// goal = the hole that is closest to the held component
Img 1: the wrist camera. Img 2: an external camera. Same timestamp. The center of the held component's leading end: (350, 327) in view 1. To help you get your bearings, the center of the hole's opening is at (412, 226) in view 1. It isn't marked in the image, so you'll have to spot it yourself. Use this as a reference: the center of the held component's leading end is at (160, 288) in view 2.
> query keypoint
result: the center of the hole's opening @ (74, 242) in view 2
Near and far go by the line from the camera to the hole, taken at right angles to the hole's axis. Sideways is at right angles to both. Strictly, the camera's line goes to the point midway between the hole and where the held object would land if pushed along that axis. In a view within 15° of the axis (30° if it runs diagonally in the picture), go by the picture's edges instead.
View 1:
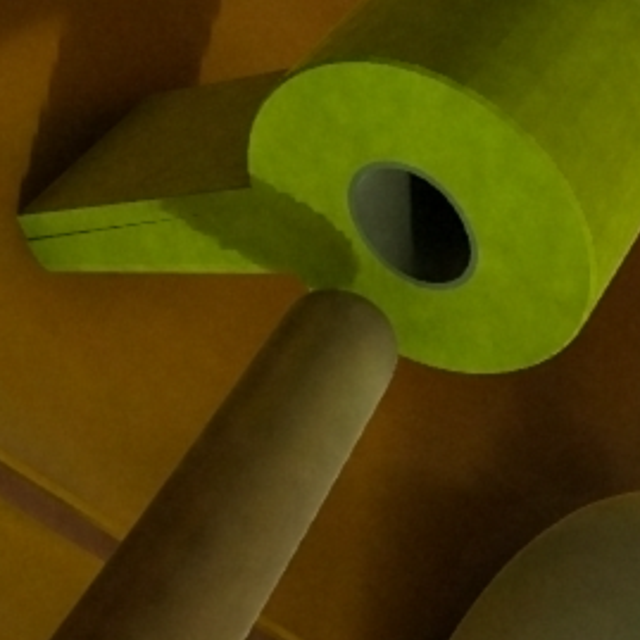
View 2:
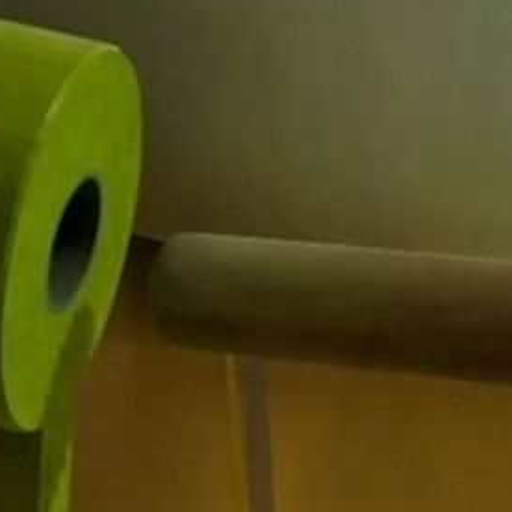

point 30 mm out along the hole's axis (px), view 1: (242, 443)
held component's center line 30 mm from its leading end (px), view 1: (218, 539)
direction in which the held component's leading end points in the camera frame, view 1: [0.30, -0.49, 0.82]
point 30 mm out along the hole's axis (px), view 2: (378, 316)
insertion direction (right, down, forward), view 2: [-0.95, -0.25, 0.21]
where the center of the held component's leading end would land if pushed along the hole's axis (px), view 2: (95, 272)
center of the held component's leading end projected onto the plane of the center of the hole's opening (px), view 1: (384, 283)

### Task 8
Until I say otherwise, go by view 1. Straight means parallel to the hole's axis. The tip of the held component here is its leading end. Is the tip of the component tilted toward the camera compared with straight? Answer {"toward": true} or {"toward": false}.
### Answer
{"toward": false}

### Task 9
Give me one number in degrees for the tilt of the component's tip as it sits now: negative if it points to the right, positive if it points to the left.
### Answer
+3.8°

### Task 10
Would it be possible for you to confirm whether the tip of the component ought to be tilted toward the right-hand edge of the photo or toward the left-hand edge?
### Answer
It ought to be tilted toward the right-hand edge.

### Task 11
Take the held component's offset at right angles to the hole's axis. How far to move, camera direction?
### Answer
9 mm toward the camera.

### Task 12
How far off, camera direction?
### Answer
9 mm too far from the camera.
